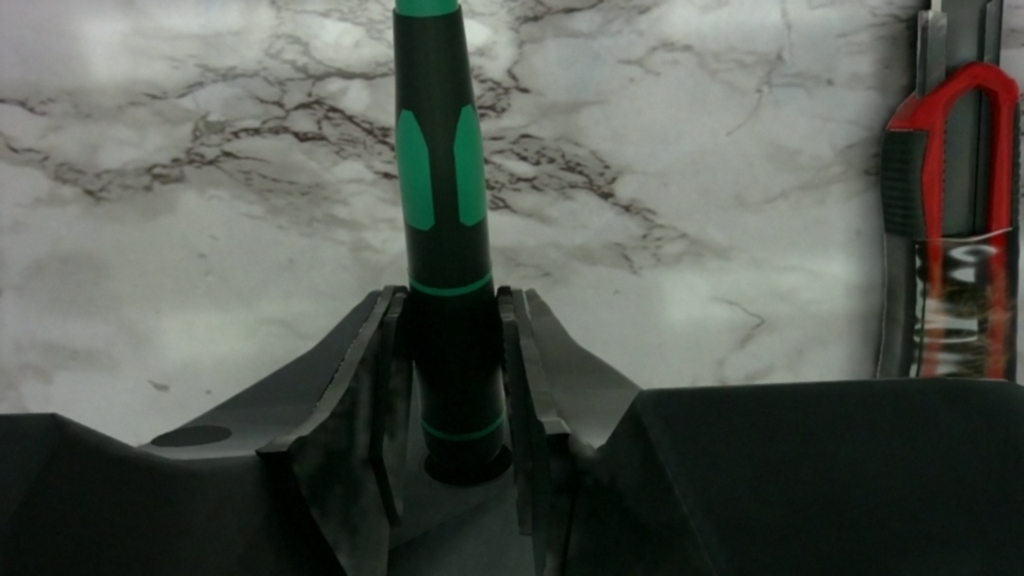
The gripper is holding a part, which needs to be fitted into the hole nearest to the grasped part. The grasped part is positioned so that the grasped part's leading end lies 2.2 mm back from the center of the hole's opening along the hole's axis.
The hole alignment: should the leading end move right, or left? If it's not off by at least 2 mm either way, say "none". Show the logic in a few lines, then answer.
Leading end at [465, 444], hole at [468, 460]
Gap along the axis ≈ 2.2 mm
Pushed straight in, it lands at [466, 453]
Its miss has a component of 1.4 px left
Scale that way ≈ 4.39 px/mm
Offset = 1.4 / 4.39 = 0.3 mm
Final answer: none

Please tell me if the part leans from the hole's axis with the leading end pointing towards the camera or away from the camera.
away

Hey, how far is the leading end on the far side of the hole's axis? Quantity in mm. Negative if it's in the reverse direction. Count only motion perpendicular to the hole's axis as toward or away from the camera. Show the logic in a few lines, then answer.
Leading end at [465, 444], hole at [468, 460]
Gap along the axis ≈ 2.2 mm
Pushed straight in, it lands at [466, 453]
Its miss has a component of 7.1 px away from the camera
Scale that way ≈ 2.27 px/mm
Offset = 7.1 / 2.27 = 3.1 mm
Final answer: 3.1
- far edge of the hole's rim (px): [466, 438]
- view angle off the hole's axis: 59°
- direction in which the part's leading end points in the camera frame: [0.03, 0.82, 0.57]
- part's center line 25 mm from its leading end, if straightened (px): [456, 344]
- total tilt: 17°
